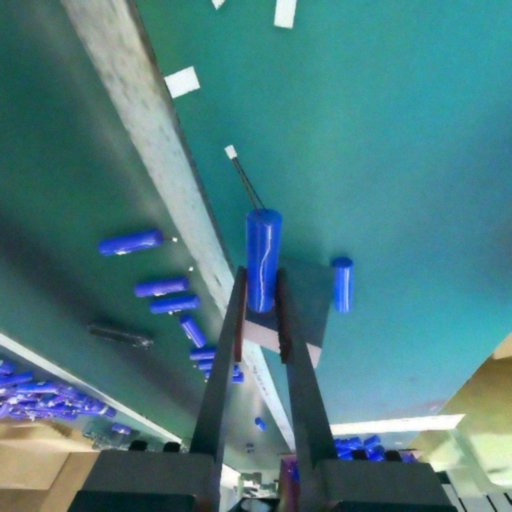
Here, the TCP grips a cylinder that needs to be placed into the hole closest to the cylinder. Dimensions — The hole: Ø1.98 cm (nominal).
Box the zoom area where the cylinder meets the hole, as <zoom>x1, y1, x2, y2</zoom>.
<zoom>190, 230, 310, 350</zoom>
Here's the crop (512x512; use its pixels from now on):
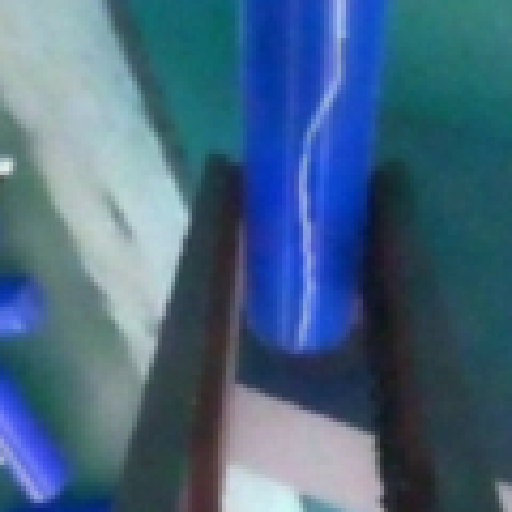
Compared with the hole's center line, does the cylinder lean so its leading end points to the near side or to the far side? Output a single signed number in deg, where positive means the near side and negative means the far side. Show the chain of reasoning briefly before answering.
Leading end at (300, 311)
50 mm back along its center line: (309, 57)
If it were straight, that would be at (287, 54)
The difference has a component of 2.6 px to the near side
At about 4.1 px/mm, that's 2.6 / 4.1 = 0.6 mm
Its tail end leans asin(0.6 / 50) = 1° that way, so its leading end points to the far side
So: -1
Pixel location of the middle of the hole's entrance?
(315, 325)
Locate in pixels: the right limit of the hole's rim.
(375, 323)
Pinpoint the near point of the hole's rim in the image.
(317, 376)
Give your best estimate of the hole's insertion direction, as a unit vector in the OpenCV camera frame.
[0.05, 0.81, 0.58]
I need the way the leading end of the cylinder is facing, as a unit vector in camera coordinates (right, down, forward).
[-0.01, 0.80, 0.60]
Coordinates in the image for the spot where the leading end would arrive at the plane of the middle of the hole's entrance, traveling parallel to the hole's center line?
(300, 325)
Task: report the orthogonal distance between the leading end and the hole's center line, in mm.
2.4
